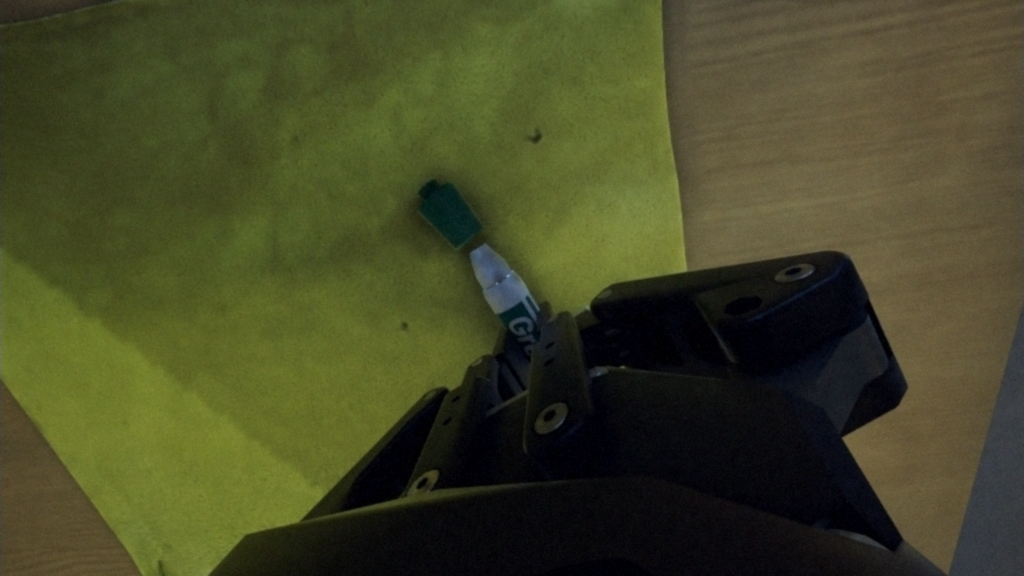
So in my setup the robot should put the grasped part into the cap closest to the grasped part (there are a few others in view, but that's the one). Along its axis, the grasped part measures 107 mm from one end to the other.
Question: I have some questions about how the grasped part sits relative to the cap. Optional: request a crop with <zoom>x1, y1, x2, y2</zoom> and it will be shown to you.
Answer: <zoom>440, 210, 570, 340</zoom>
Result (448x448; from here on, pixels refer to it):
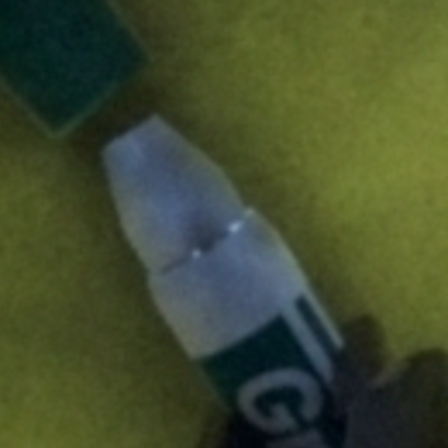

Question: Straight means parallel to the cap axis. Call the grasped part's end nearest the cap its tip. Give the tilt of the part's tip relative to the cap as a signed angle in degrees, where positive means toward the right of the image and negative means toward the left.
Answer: +7°

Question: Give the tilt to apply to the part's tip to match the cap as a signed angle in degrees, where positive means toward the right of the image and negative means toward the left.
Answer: -7°

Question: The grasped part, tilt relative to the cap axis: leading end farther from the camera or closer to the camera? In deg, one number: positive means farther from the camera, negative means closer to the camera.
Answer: 2
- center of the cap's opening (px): [105, 100]
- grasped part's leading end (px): [128, 132]
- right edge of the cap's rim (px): [150, 62]
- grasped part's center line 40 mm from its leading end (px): [298, 395]
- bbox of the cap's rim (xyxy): [60, 62, 149, 137]
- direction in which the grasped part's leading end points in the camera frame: [-0.53, -0.83, -0.17]
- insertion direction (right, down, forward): [-0.63, -0.75, -0.21]
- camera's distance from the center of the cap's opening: 14.1 cm

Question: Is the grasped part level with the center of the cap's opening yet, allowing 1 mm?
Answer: no
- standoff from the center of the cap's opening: 4.7 mm
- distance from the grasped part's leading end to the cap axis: 3.5 mm
